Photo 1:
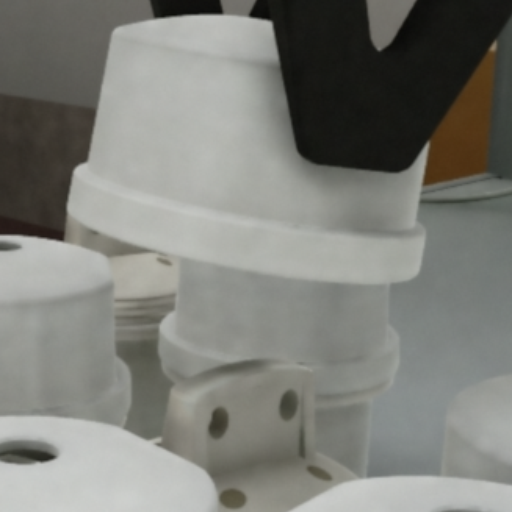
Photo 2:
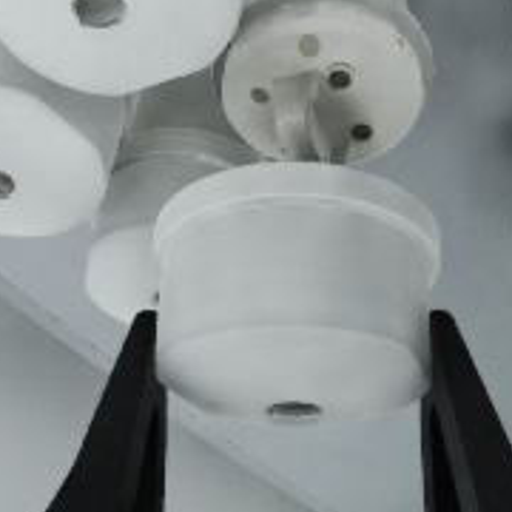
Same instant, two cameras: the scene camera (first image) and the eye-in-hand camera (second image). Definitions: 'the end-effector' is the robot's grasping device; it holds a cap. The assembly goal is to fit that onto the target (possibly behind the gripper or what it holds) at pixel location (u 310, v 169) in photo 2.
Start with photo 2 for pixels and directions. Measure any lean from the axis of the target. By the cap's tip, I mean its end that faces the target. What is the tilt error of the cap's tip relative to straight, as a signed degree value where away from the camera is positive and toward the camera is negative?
-8.7°
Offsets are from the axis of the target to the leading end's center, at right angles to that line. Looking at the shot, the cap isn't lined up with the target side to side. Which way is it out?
Left
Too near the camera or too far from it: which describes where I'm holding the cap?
Too near the camera.
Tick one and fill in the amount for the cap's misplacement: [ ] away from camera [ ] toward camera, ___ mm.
Toward camera, 2.2 mm
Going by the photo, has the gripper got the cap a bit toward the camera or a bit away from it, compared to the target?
A bit toward the camera, 2.2 mm.
